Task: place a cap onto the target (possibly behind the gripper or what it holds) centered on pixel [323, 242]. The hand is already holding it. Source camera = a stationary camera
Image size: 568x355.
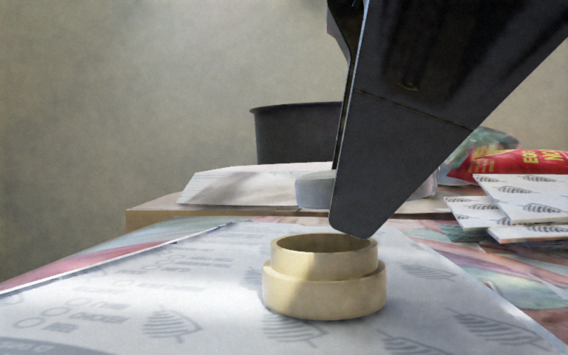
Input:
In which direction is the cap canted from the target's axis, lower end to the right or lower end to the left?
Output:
Right
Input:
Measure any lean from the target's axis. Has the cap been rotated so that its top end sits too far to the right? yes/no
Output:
no
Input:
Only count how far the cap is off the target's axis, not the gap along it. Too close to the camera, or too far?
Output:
Too close.
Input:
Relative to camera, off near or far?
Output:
Near
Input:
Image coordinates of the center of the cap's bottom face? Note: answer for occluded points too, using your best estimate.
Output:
(363, 198)
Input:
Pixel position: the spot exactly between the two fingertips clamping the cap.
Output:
(346, 224)
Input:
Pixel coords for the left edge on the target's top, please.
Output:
(270, 241)
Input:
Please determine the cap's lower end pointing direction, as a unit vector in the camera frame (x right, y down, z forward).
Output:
[0.11, 0.99, 0.05]
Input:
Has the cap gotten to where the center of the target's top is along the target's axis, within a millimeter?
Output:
No
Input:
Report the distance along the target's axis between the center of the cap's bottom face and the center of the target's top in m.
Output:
0.0144 m
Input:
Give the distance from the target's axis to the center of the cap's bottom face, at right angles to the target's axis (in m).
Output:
0.0137
